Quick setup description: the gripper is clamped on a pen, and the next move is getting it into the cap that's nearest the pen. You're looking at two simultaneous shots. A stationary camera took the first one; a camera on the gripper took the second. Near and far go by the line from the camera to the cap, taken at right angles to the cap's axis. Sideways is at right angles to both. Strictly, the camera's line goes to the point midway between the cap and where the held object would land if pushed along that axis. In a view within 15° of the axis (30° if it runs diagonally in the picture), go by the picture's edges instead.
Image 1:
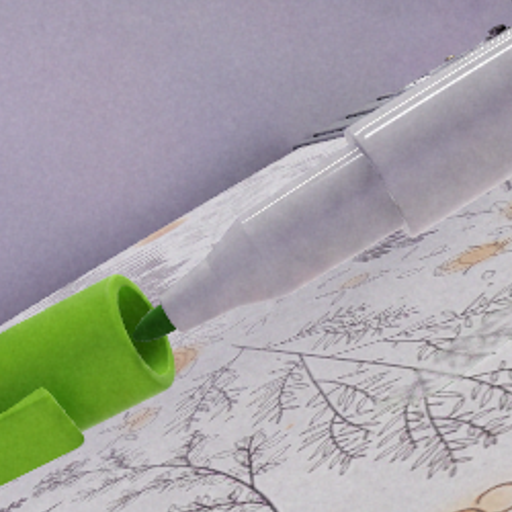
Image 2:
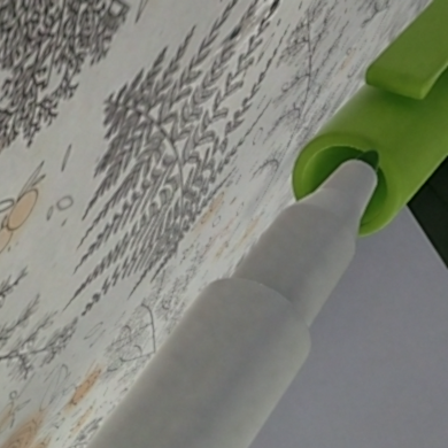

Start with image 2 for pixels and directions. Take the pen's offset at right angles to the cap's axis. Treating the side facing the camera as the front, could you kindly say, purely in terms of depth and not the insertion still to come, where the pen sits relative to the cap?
In front of it
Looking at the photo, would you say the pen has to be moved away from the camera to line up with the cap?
Yes
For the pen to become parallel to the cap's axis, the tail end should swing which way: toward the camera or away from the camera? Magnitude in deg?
9° toward
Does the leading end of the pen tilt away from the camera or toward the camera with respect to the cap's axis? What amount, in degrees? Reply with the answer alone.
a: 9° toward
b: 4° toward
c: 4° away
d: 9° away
a
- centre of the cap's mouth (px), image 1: (143, 330)
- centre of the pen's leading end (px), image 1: (133, 338)
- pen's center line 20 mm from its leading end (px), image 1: (340, 207)
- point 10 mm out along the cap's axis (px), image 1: (244, 280)
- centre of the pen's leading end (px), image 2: (375, 151)
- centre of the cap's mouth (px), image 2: (344, 186)
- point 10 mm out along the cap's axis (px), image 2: (298, 236)
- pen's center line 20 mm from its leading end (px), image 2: (274, 295)
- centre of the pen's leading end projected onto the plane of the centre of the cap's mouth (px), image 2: (377, 148)
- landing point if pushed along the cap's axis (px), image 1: (127, 342)
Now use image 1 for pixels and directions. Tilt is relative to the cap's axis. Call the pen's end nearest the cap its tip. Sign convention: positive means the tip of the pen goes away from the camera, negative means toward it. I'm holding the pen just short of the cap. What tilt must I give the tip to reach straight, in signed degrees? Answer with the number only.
9
